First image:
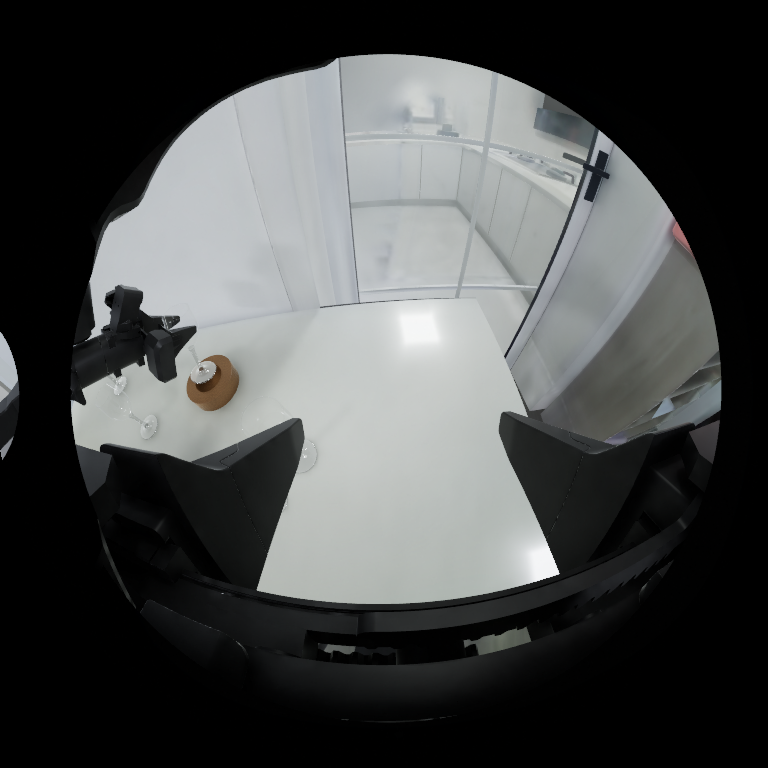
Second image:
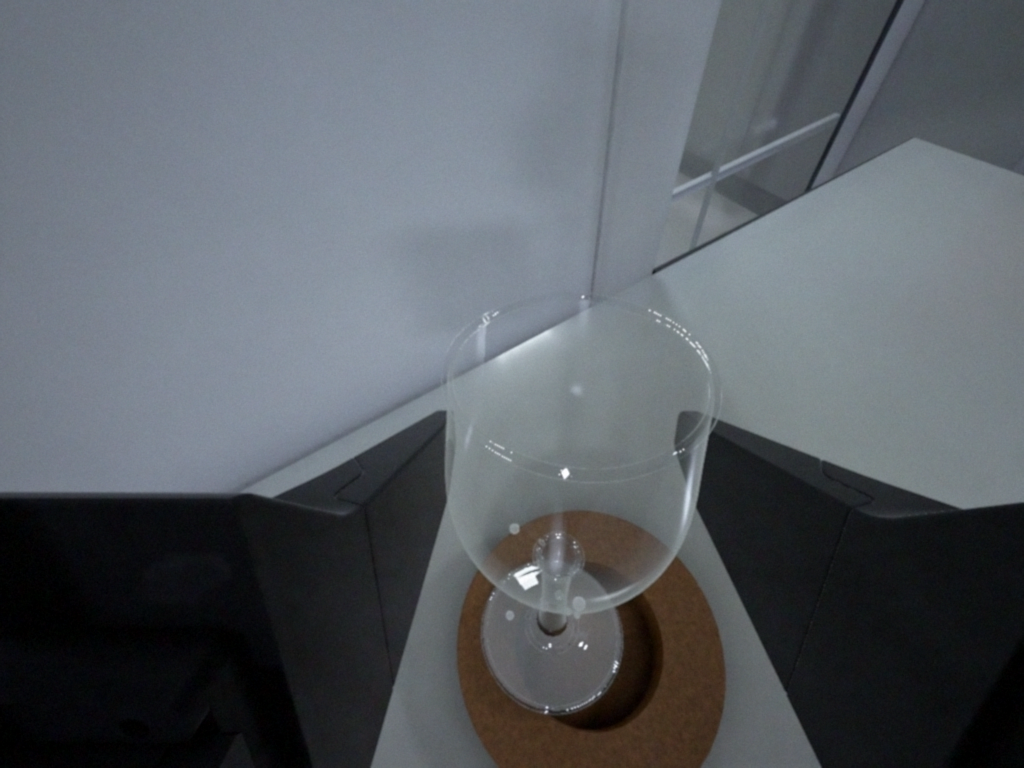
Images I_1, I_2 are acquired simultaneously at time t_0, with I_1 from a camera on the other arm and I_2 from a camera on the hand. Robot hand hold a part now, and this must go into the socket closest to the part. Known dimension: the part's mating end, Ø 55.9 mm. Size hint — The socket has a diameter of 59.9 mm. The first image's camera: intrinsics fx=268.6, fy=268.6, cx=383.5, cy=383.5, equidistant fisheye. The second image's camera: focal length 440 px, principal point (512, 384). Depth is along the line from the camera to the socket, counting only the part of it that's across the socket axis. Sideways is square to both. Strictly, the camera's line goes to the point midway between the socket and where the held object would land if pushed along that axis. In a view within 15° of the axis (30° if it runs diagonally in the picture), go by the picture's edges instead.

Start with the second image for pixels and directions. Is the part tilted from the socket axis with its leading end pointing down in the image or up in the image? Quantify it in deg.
Down, 10.8 degrees
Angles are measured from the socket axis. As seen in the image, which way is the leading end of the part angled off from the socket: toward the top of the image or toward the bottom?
bottom
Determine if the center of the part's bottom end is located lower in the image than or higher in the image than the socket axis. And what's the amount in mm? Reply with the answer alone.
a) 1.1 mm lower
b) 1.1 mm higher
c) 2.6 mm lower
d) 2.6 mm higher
d
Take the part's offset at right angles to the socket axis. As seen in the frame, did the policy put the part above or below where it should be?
Above
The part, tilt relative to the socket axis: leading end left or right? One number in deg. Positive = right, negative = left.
-1.9
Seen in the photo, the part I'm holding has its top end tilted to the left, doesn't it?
No
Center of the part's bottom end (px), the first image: (203, 372)
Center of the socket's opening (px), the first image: (208, 377)
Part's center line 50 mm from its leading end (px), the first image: (193, 353)
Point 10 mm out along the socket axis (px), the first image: (205, 375)
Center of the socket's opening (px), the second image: (586, 638)
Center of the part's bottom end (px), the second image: (551, 629)
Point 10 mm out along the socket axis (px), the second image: (588, 635)
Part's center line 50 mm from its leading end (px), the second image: (556, 576)
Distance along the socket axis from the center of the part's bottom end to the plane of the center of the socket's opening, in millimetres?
Unclear from this far: roughly 0 to 12 mm. A closer look would help.
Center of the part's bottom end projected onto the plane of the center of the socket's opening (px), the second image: (550, 631)
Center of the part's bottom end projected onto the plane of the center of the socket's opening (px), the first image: (204, 374)
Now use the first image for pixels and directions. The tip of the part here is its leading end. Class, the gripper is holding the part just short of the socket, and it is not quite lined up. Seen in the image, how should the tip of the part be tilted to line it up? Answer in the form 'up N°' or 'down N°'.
up 11.0°
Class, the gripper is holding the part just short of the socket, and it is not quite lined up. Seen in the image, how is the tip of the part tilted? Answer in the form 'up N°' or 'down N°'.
down 11.0°
